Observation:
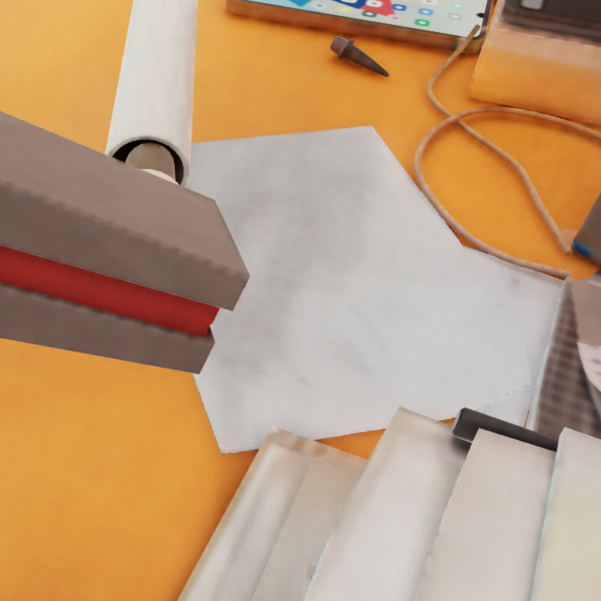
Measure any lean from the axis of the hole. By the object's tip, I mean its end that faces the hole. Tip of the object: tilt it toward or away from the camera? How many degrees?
Toward, 16°
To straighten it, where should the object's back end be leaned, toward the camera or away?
It should be leaned away from the camera.
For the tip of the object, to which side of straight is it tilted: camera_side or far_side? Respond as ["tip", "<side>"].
["tip", "far_side"]
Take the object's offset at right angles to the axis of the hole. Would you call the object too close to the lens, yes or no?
Yes
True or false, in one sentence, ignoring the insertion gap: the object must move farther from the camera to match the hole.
True, it must move farther from the camera.
